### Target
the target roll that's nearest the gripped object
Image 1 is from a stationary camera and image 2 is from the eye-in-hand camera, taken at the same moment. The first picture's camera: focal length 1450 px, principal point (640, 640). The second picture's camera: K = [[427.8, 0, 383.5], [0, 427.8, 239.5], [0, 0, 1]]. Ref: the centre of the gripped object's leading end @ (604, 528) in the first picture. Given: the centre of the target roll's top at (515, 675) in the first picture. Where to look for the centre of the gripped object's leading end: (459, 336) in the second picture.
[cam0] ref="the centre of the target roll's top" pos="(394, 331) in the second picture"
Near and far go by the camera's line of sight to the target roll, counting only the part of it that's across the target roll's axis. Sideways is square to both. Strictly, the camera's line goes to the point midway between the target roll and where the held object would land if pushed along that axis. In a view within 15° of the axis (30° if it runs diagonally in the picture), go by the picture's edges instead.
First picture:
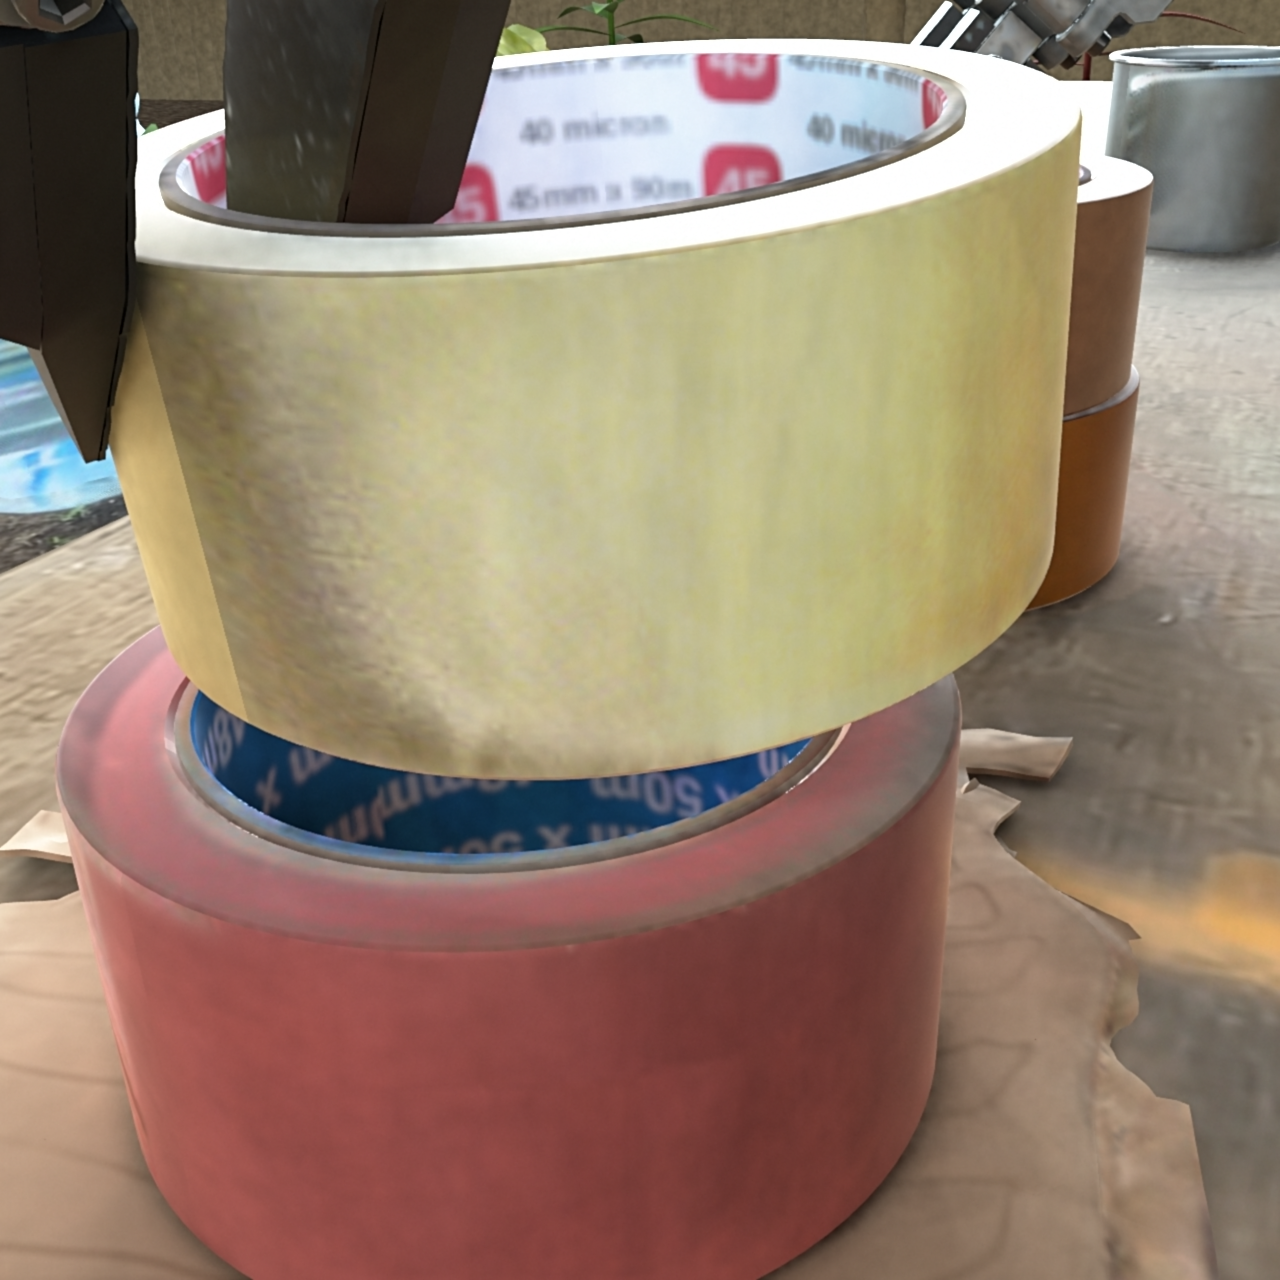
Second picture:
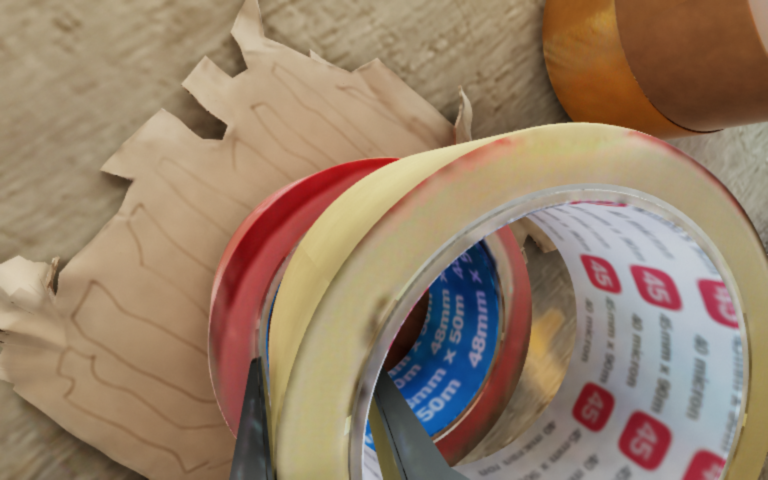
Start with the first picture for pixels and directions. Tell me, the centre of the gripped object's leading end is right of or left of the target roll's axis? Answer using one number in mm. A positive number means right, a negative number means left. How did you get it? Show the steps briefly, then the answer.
Leading end at (604, 528), target roll at (515, 675)
Gap along the axis ≈ 15.2 mm
Pushed straight on, it lands at (609, 646)
Its miss has a component of 95.4 px right
Scale that way ≈ 8.44 px/mm
Offset = 95.4 / 8.44 = 11.3 mm
Answer: +11.3

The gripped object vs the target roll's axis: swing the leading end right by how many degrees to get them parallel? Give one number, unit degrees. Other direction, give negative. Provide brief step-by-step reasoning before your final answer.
Leading end at (604, 528)
30 mm back along its center line: (577, 274)
If it were straight, that would be at (594, 267)
The difference has a component of 17.1 px left
At about 9.37 px/mm, that's 17.1 / 9.37 = 1.8 mm
Its back end leans asin(1.8 / 30) = 3° that way, so its leading end points right
Answer: -3

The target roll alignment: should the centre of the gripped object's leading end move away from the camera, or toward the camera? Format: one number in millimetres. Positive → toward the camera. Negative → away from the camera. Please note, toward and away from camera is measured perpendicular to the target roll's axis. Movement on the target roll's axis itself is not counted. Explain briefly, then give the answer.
The first picture: leading end at (604, 528), target roll at (515, 675)
The second picture: leading end at (459, 336), target roll at (394, 331)
Let g be the gap along the axis, d the offset away from the first picture's camera, and s the offset to the right in the first picture
s ≈ 11.3 mm
In the first picture it looks 16.3 mm out along the axis: 0.89 g + 0.45 d - 0.02 s = 16.3
In the second picture it looks -8.8 mm across the axis (down is positive): -0.98 d - 0.22 s = -8.8
Solving: g = 15.3 mm, d = 6.4 mm
Answer: +6.4

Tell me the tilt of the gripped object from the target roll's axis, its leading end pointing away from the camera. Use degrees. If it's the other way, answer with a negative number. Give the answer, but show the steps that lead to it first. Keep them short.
If it were straight, the gripped object would be seen about 69° from end-on
It's seen about 64° from end-on
Its back end leans 69 - 64 = 5° toward the camera, so its leading end points away from the camera
Answer: +5
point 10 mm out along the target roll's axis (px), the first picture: (509, 597)
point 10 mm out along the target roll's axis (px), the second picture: (408, 341)
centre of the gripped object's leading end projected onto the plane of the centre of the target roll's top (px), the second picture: (433, 323)
